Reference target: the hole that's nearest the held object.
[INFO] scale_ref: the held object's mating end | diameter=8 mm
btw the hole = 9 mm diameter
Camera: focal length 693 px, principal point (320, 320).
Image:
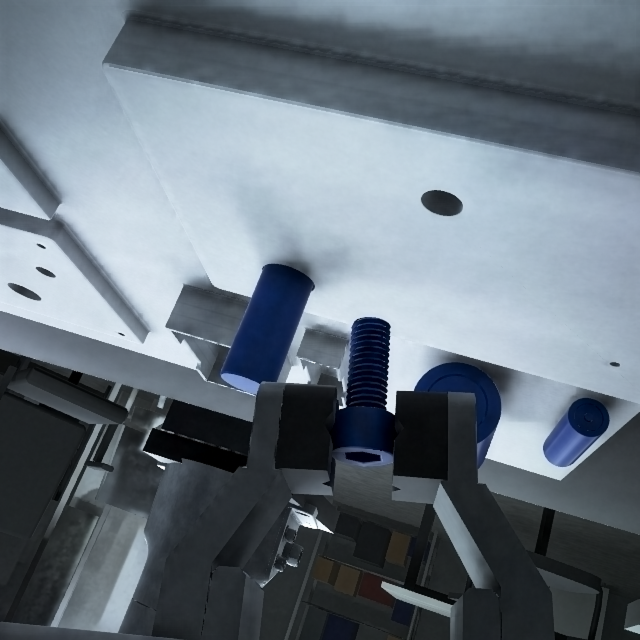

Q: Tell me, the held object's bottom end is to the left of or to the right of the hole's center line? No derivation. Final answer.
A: Left
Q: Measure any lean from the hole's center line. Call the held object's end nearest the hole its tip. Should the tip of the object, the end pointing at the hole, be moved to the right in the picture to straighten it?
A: Yes
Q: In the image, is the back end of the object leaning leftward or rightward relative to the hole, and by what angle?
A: Rightward, 13°
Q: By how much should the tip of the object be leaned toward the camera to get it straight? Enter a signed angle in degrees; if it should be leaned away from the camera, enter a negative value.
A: 6°
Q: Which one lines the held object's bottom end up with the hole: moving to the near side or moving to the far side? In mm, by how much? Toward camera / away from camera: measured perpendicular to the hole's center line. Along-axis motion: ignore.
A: Near side, 5.4 mm
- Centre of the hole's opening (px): (441, 203)
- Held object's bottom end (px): (371, 324)
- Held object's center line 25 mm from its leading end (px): (363, 440)
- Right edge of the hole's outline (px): (462, 209)
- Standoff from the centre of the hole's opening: 29.6 mm
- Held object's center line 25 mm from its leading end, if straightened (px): (333, 437)
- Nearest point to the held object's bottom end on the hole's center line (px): (403, 324)
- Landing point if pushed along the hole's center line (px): (410, 208)
